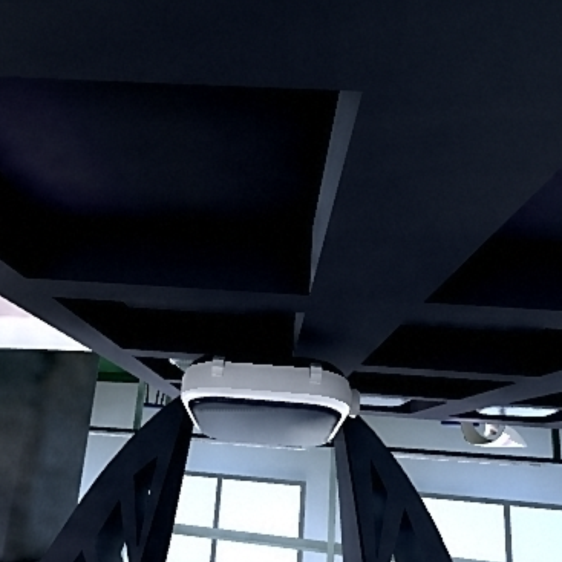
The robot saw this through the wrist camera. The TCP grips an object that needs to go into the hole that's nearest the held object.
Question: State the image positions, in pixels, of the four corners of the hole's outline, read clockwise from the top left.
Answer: [50, 296], [306, 312], [293, 360], [121, 348]
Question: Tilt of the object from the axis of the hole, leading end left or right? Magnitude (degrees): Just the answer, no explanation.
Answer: Right, 1 degree
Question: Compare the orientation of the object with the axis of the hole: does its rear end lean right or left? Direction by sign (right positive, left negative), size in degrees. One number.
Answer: -1
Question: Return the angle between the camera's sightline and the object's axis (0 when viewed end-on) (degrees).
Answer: 72 degrees
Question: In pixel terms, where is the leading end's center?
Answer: [267, 380]
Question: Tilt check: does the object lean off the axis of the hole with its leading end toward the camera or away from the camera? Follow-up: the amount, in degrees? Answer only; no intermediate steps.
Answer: Away, 10 degrees
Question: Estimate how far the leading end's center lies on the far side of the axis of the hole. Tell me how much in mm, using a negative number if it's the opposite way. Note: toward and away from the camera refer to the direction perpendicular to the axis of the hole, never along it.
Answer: -3.8
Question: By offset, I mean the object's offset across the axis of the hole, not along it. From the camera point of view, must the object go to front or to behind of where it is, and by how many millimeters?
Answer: To behind, 3.8 mm
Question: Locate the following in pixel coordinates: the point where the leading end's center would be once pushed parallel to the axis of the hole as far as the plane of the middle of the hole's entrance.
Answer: [269, 337]
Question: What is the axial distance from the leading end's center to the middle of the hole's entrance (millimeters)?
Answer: 10.8 mm
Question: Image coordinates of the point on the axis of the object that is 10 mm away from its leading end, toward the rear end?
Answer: [264, 420]
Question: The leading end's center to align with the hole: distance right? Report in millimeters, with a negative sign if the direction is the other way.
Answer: -19.2
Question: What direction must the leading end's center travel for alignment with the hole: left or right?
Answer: Left
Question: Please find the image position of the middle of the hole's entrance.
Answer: [194, 334]
